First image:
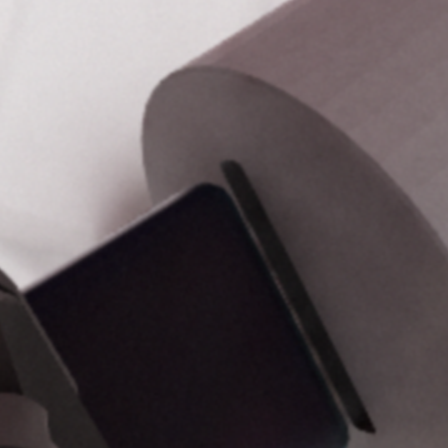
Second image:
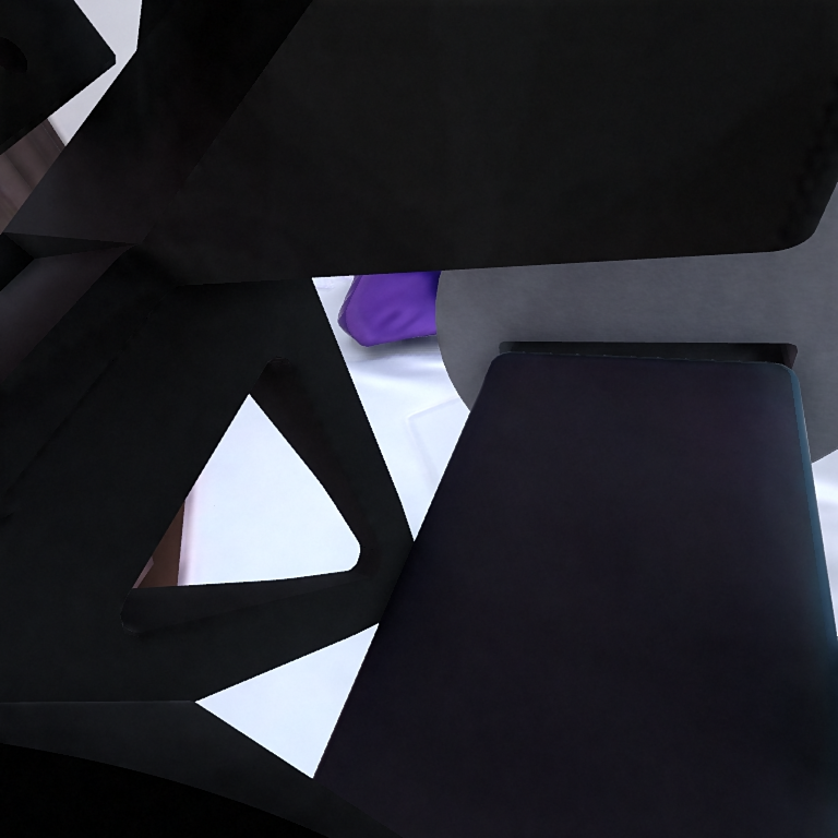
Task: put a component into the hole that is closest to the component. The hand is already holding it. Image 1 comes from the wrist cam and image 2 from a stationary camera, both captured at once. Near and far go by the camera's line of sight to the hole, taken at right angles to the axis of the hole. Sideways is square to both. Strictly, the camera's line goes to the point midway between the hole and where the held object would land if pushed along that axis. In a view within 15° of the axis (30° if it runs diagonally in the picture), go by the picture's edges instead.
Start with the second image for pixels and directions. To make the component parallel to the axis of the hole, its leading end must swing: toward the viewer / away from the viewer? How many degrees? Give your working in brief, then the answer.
If it were straight, the component would be seen about 34° from end-on
It's seen about 43° from end-on
Its back end leans 43 - 34 = 9° away from the viewer, so its leading end points toward the viewer
Answer: away, 9°

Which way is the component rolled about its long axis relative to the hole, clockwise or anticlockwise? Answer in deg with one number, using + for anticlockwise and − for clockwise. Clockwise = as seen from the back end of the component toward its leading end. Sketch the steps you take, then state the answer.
Across its leading end, its midline runs from (502, 358) to (782, 372)
Matched to the hole, that would run from (503, 360) to (783, 369)
So it's rolled about 2° clockwise
Answer: -2

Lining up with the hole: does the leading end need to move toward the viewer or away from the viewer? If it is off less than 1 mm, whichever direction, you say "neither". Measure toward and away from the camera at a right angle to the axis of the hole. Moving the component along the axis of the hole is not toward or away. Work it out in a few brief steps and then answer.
The second image: leading end at (623, 364), hole at (625, 356)
The first image: leading end at (289, 314), hole at (302, 304)
Let g be the gap along the axis, d the offset away from the second image's camera, and s the offset to the right in the second image
s ≈ 0.0 mm
In the second image it looks 2.2 mm out along the axis: 0.55 g + 0.84 d = 2.2
In the first image it looks 3.6 mm out along the axis: 0.91 g + 0.36 d + 0.21 s = 3.6
Solving: g = 3.9 mm, d = 0.0 mm
Answer: neither
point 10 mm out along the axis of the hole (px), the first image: (268, 330)
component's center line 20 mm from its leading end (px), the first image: (213, 365)
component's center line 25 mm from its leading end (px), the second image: (611, 434)
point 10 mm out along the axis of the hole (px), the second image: (620, 377)
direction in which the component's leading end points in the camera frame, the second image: [0.38, -0.75, 0.54]
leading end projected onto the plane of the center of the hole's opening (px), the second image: (625, 356)
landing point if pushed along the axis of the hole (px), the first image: (302, 304)

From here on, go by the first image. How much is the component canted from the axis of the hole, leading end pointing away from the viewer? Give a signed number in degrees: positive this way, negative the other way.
-8

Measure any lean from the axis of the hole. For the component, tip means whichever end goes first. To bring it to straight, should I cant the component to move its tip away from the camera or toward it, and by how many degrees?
Tip away from the camera, 8°

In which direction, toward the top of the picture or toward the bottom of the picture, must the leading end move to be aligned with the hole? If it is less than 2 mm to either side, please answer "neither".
neither
